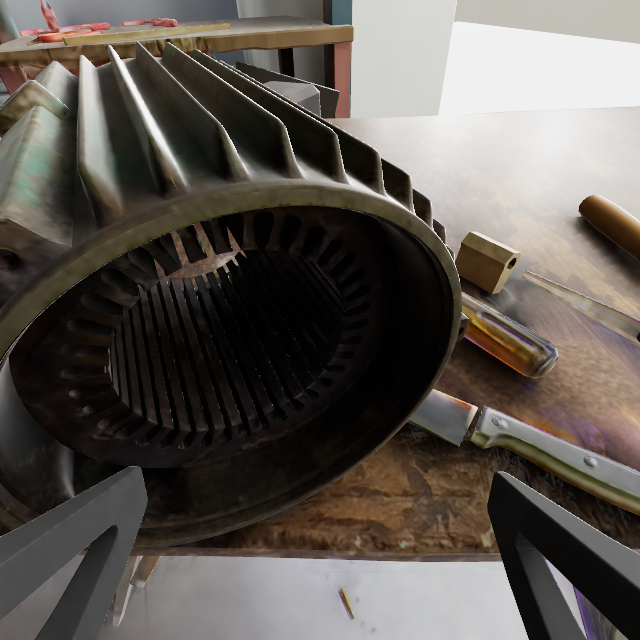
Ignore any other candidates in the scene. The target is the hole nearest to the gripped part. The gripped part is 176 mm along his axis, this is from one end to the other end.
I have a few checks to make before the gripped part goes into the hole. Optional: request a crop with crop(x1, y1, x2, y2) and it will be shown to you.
crop(470, 220, 570, 320)
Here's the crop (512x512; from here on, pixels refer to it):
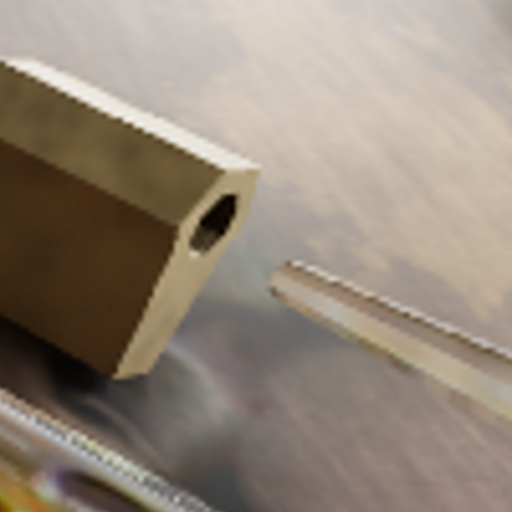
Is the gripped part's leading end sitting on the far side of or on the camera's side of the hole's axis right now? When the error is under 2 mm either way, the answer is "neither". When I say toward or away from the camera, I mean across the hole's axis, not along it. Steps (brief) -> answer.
Leading end at (283, 277), hole at (213, 225)
Gap along the axis ≈ 16.9 mm
Pushed straight in, it lands at (184, 227)
Its miss has a component of 22.9 px towards the camera
Scale that way ≈ 2.52 px/mm
Offset = 22.9 / 2.52 = 9.1 mm
Answer: Camera's side
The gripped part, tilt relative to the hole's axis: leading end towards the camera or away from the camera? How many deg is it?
Away, 13°
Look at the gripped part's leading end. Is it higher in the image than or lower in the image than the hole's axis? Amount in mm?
Lower, 2.2 mm
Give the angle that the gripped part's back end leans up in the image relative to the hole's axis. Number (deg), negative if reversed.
0
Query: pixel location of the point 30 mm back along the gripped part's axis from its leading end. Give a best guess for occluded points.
(460, 366)
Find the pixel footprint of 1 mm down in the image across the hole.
6.8
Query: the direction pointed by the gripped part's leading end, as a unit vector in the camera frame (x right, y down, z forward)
[-0.38, -0.51, 0.77]
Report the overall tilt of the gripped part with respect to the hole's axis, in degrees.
13°
